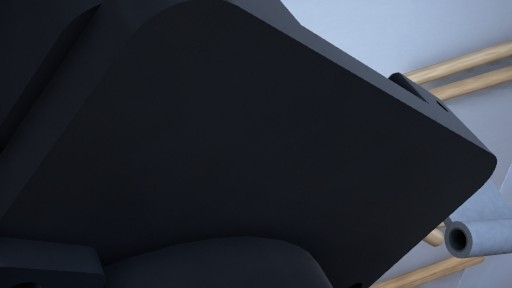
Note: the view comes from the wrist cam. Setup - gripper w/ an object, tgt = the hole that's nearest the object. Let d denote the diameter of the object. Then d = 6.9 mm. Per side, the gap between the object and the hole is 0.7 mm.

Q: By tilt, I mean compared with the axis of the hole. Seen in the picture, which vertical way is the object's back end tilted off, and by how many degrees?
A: Up, 22°
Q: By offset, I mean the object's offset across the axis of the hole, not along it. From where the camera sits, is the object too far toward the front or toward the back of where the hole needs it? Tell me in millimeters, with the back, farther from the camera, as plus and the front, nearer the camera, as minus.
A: +6.7 mm
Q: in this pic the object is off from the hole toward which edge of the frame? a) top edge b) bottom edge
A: a
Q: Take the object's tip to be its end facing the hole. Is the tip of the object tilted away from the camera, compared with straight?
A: Yes
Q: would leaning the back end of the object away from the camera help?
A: yes
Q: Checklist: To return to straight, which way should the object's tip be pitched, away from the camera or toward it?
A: The tip should be pitched 13° toward the camera.
